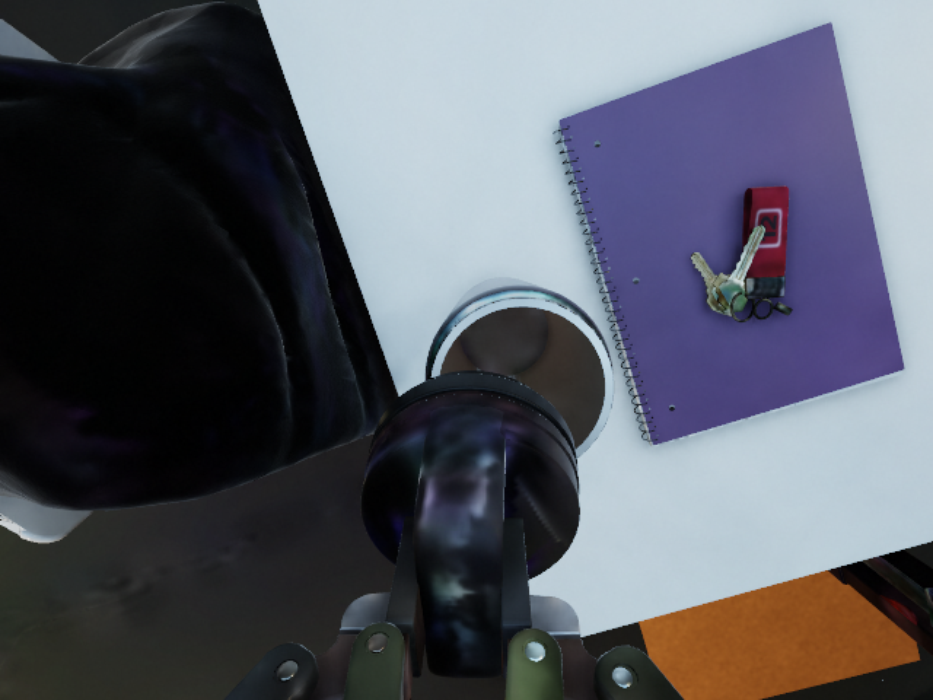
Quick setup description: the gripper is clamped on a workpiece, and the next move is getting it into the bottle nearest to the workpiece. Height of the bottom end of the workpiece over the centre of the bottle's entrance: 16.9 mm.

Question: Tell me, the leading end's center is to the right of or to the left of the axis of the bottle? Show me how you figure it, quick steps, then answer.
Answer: Leading end at [473, 445], bottle at [521, 389]
Gap along the axis ≈ 16.9 mm
Pushed straight in, it lands at [474, 432]
Its miss has a component of 50.8 px to the left
Scale that way ≈ 2.36 px/mm
Offset = 50.8 / 2.36 = 21.5 mm
=> Left
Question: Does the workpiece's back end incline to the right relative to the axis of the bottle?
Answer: No
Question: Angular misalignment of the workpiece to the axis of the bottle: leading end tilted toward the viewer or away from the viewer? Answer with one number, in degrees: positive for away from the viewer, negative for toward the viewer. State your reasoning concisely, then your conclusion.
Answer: If it were straight, the workpiece would be seen about 20° from end-on
It's seen about 39° from end-on
Its back end leans 39 - 20 = 19° away from the viewer, so its leading end points toward the viewer
=> -19
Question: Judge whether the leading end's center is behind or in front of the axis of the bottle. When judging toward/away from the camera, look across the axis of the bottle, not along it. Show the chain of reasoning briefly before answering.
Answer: Leading end at [473, 445], bottle at [521, 389]
Gap along the axis ≈ 16.9 mm
Pushed straight in, it lands at [474, 432]
Its miss has a component of 37.9 px away from the viewer
Scale that way ≈ 2.29 px/mm
Offset = 37.9 / 2.29 = 16.6 mm
=> Behind
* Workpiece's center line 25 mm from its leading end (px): [470, 491]
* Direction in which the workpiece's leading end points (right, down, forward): [0.06, -0.48, 0.88]
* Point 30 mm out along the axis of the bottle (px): [527, 409]
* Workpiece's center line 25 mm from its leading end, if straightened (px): [472, 470]
